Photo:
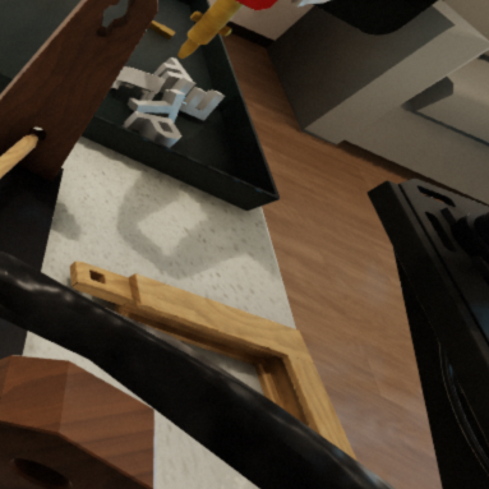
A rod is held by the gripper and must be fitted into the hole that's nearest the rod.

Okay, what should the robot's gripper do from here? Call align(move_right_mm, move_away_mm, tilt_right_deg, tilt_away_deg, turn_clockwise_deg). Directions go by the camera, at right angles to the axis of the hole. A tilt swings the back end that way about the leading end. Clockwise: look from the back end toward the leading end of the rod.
align(0.8, 0.0, 16, 7, 0)
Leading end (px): [33, 138]
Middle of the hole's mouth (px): [36, 134]
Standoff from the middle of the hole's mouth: 4.3 mm
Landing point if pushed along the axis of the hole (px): [34, 134]
